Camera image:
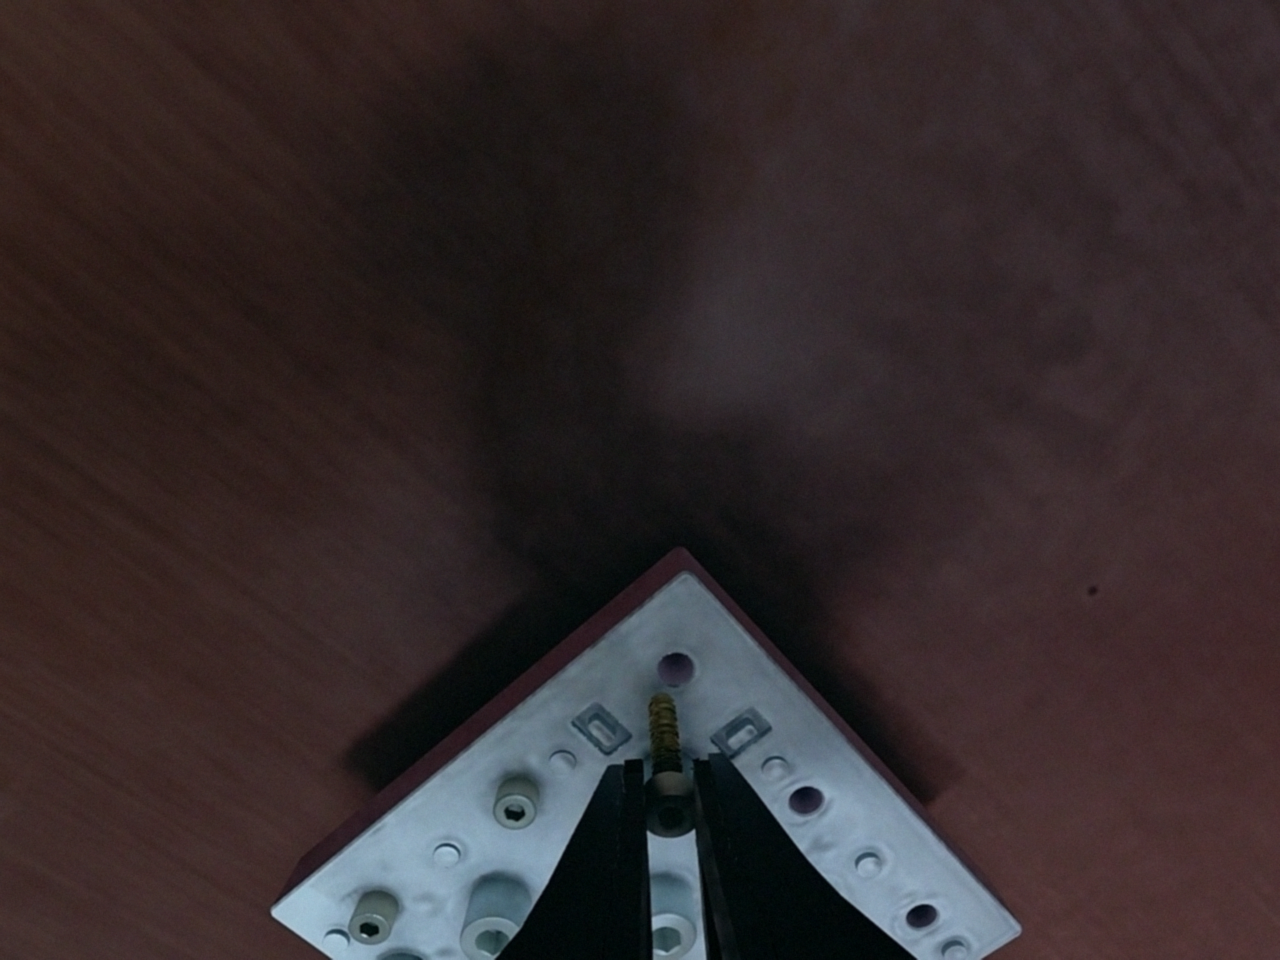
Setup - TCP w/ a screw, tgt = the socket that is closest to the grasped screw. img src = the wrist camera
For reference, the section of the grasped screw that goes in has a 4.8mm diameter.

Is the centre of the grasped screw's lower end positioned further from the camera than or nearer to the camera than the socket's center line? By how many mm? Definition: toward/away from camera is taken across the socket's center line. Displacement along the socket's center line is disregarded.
Further, 4.5 mm

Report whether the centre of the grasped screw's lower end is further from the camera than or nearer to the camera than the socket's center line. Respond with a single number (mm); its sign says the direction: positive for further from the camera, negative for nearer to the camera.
4.5
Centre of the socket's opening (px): (675, 669)
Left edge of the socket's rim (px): (657, 672)
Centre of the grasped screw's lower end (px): (661, 700)

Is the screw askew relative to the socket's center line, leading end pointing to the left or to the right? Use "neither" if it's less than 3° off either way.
neither
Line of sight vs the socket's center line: 33°
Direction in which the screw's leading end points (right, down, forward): [-0.02, -0.33, 0.94]
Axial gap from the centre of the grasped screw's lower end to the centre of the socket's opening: 1.9 mm
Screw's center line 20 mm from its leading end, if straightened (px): (670, 783)
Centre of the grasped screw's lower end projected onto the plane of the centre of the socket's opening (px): (660, 693)

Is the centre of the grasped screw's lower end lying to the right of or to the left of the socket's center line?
Left
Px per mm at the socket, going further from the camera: 4.9

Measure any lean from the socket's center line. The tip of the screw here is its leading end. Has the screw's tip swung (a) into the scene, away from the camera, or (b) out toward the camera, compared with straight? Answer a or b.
b

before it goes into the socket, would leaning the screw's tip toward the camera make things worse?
yes
